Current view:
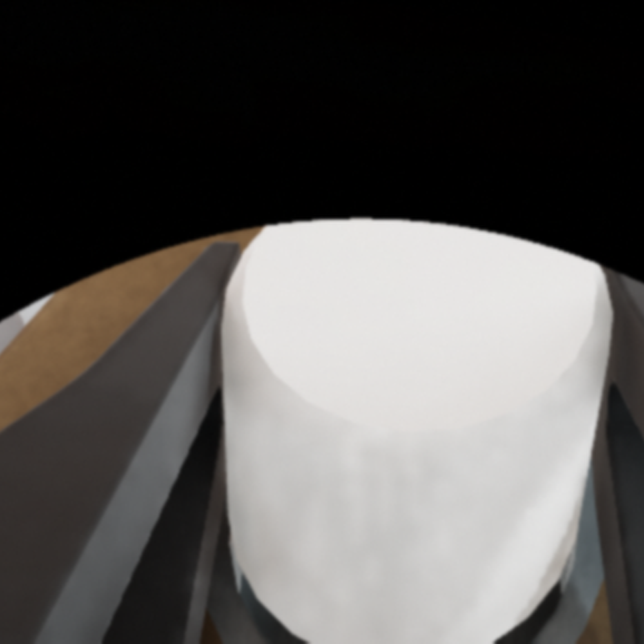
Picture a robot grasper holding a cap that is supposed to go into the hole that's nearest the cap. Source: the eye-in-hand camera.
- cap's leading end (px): (406, 484)
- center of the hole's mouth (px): (406, 506)
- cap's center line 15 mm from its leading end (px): (413, 385)
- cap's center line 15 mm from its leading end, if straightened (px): (411, 400)
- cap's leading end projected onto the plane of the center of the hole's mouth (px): (405, 509)
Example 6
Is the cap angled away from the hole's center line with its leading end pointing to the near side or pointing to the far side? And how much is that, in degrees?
near side, 7°
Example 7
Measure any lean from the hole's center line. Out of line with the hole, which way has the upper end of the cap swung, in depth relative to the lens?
Away from the lens
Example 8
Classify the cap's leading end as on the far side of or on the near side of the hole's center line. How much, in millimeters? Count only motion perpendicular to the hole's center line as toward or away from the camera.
0 mm
